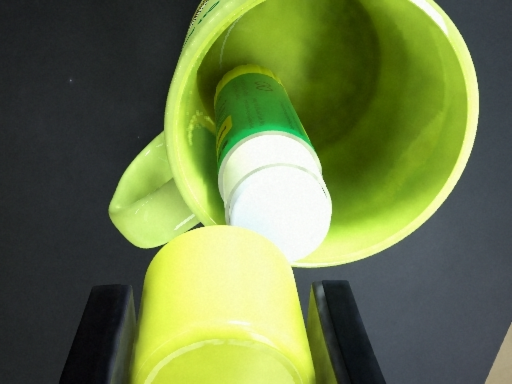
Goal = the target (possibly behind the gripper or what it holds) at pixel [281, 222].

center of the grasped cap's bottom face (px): (219, 290)
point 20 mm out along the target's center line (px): (291, 267)
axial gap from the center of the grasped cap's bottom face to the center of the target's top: 24 mm
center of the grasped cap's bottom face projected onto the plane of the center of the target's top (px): (218, 232)
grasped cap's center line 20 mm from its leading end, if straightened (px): (221, 358)
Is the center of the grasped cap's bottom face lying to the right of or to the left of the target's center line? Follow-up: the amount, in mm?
left, 15 mm
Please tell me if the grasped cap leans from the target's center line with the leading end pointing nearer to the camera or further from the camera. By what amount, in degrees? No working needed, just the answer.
nearer, 1°
